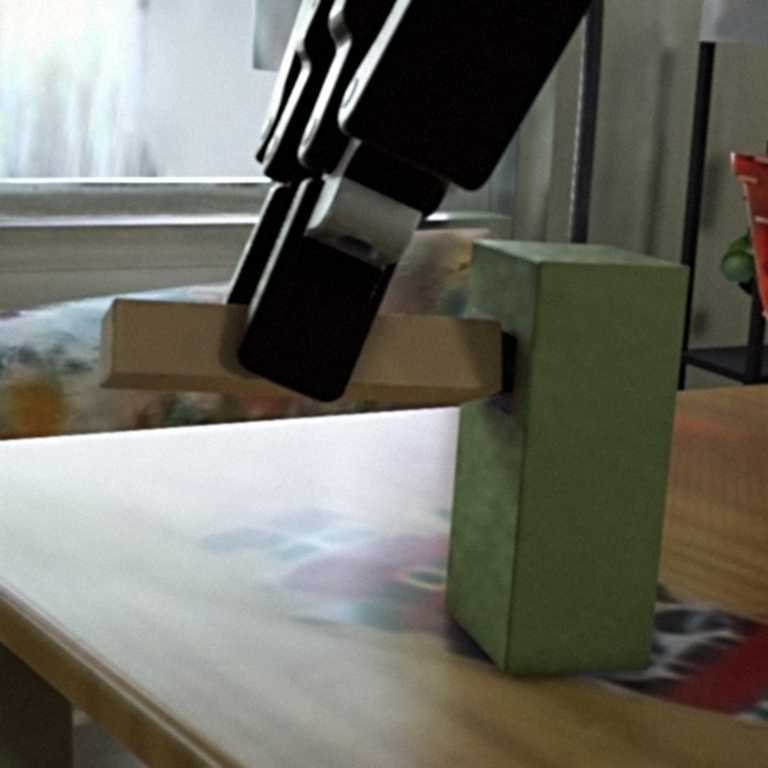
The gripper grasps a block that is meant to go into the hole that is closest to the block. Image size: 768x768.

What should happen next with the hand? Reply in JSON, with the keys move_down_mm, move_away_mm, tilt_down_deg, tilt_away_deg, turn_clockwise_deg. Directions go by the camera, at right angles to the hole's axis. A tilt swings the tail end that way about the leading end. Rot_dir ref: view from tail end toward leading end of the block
{"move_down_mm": 0.4, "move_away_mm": 0.4, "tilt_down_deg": 2, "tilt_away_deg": 0, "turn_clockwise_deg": 18}
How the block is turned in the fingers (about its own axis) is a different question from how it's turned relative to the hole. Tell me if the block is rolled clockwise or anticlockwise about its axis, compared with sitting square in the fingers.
anticlockwise
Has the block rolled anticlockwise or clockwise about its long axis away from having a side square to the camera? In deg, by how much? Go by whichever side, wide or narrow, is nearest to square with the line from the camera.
anticlockwise, 9°
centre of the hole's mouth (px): [493, 365]
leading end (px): [482, 363]
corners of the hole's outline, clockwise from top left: [476, 318], [518, 337], [511, 417], [470, 391]
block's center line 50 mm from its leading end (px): [236, 351]
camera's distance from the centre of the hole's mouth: 31.8 cm
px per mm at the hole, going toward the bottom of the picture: 4.9
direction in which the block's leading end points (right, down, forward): [0.96, 0.05, 0.26]
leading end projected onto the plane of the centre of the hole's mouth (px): [493, 364]
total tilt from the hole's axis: 2°
